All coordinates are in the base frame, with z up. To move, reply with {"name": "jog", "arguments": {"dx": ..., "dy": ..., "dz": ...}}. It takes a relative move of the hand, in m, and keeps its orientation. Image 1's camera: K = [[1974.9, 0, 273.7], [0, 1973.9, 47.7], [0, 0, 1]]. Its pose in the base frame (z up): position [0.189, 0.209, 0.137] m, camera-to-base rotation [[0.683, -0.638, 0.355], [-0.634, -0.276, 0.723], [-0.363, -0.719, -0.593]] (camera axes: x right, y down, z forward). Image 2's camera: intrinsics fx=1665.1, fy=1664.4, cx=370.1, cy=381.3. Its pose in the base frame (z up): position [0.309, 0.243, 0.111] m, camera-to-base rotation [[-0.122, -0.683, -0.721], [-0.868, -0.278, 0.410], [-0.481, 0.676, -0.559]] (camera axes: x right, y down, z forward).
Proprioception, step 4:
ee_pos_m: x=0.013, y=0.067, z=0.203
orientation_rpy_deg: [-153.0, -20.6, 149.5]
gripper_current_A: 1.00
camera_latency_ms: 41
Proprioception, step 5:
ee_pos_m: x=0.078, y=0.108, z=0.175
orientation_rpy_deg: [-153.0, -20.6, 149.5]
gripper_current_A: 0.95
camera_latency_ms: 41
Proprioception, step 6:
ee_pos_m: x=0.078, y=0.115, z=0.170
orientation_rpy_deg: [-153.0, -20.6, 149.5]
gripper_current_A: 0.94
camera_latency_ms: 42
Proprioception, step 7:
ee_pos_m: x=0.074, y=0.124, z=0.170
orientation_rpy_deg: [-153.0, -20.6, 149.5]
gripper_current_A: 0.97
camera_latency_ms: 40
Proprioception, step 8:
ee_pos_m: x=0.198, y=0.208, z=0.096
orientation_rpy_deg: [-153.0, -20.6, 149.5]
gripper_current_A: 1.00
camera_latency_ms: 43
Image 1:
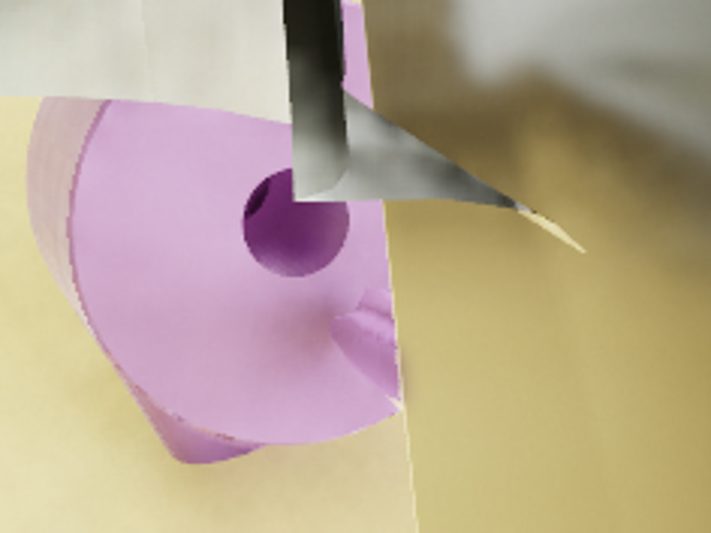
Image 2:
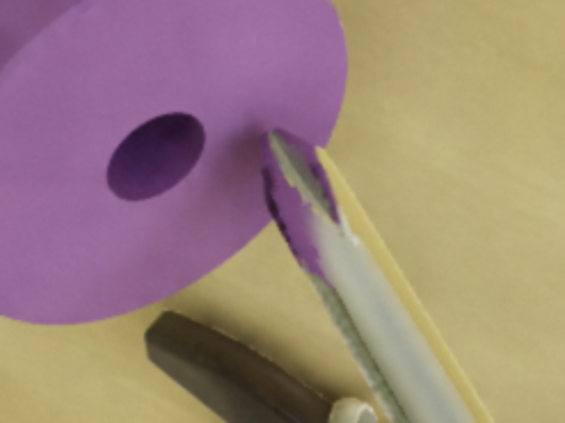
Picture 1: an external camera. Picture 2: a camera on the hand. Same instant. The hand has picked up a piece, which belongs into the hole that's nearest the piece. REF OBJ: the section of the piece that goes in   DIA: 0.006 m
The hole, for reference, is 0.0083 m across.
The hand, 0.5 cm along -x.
{"name": "jog", "arguments": {"dx": -0.005, "dy": 0.000, "dz": 0.000}}
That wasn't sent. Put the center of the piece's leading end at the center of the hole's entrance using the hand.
{"name": "jog", "arguments": {"dx": 0.002, "dy": 0.006, "dz": 0.007}}
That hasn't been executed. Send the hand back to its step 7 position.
{"name": "jog", "arguments": {"dx": -0.124, "dy": -0.084, "dz": 0.074}}
